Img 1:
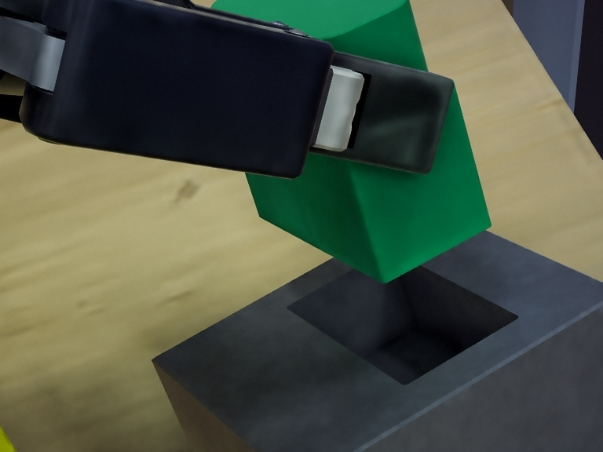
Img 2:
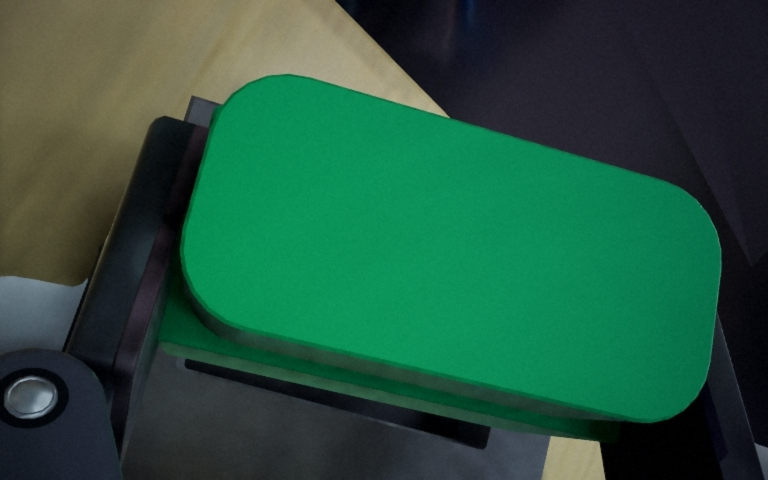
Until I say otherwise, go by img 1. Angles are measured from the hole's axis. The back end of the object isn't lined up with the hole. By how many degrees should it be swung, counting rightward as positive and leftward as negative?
-3.4°
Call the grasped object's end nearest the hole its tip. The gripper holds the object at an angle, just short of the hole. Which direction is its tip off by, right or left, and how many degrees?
Left, 3.4 degrees
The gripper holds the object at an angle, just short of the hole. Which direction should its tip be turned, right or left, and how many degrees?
Right, 3.4 degrees
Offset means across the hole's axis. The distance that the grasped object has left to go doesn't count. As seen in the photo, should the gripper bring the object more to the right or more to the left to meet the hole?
It should bring it more to the left.
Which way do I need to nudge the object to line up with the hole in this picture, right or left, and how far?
Left, 2 mm
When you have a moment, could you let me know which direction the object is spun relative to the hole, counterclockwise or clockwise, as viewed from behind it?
Counterclockwise
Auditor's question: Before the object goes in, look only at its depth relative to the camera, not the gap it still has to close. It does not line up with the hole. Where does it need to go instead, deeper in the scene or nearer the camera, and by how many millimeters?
Nearer the camera, 3 mm
